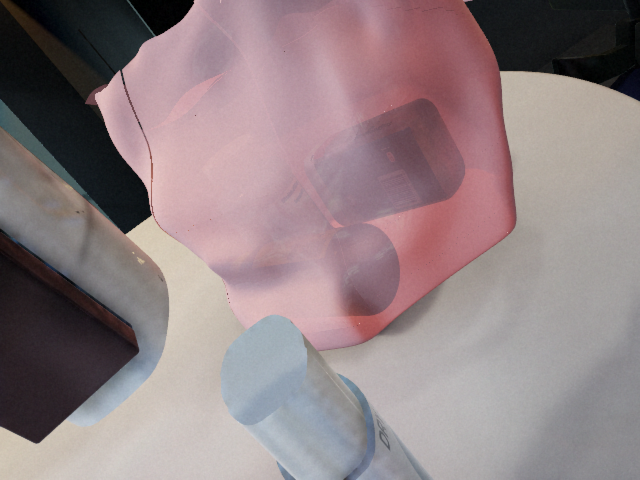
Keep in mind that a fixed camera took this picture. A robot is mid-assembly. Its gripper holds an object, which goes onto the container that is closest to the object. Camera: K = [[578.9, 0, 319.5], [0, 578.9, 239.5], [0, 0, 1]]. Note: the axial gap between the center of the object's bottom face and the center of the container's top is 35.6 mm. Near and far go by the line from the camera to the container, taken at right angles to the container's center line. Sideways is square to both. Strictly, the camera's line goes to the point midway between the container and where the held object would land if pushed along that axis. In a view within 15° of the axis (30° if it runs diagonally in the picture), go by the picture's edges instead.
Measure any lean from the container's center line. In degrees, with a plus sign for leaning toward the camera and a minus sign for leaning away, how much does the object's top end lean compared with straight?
+11.5°
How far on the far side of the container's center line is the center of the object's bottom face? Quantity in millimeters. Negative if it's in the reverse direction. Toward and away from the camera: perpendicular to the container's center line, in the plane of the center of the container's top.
-10
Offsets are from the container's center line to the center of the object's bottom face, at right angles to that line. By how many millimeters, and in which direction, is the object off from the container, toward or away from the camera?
10 mm toward the camera
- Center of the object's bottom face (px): (109, 326)
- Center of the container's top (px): (260, 363)
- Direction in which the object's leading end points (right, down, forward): [0.52, 0.62, 0.58]
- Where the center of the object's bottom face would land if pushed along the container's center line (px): (221, 434)
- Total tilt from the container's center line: 12.8°
